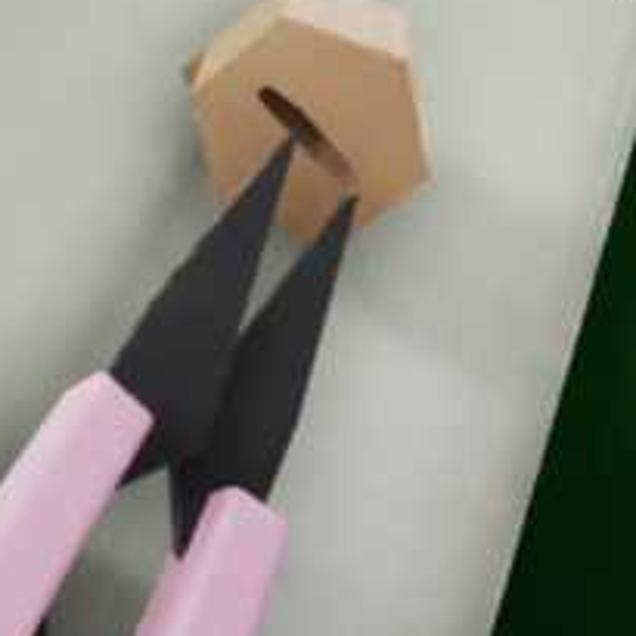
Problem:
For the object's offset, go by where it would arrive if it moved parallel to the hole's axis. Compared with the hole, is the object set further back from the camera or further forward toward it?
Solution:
Further back

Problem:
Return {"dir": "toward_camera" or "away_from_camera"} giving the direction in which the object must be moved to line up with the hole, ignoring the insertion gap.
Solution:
{"dir": "toward_camera"}

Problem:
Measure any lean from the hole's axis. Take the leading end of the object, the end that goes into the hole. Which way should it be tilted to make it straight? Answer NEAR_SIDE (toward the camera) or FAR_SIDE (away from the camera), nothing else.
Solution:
FAR_SIDE

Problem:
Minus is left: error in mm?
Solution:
2.0 mm

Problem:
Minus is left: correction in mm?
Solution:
-2.0 mm

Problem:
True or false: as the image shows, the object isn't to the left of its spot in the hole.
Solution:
True

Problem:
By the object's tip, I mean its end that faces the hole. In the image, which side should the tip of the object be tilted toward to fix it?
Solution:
Left

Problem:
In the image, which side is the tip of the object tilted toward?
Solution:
Right

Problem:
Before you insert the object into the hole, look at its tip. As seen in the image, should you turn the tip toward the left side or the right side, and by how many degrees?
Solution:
The left side, 16 degrees
